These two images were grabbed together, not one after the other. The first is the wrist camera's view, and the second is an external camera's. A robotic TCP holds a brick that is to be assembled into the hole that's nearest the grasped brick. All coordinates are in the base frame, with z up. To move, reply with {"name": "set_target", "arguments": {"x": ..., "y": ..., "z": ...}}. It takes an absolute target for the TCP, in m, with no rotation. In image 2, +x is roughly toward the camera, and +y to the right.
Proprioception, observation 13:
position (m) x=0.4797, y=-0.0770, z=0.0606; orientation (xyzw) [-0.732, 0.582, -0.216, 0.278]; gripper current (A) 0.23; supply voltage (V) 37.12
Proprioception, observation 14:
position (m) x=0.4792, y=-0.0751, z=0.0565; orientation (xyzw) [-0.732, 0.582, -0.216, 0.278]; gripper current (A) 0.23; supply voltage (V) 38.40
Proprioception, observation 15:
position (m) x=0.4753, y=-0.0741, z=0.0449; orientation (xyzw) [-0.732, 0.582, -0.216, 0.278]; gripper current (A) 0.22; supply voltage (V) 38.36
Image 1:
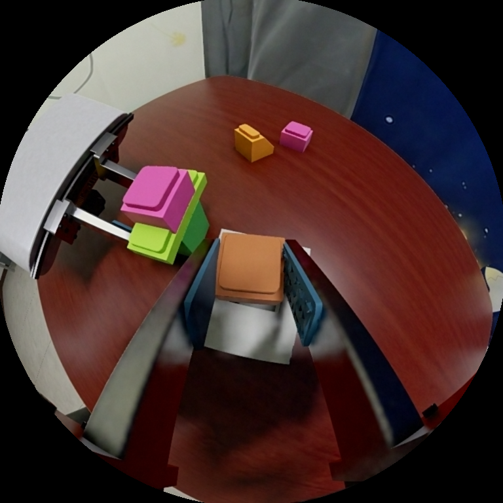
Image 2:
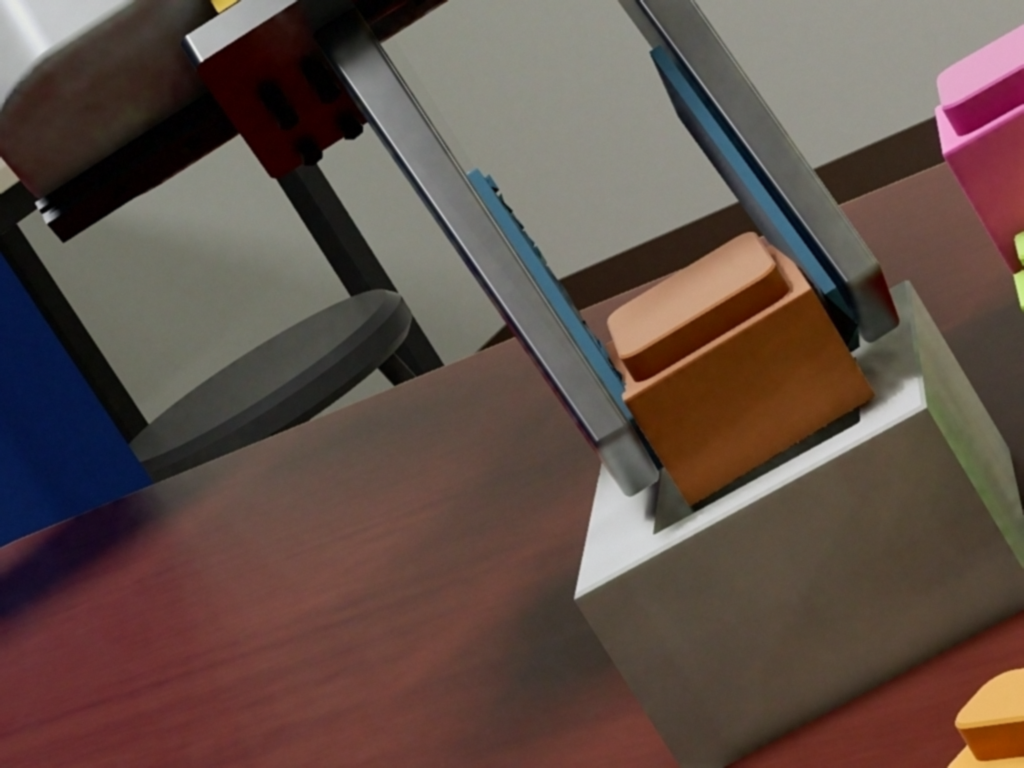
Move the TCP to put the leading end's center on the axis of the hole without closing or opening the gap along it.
{"name": "set_target", "arguments": {"x": 0.4756, "y": -0.0771, "z": 0.0449}}
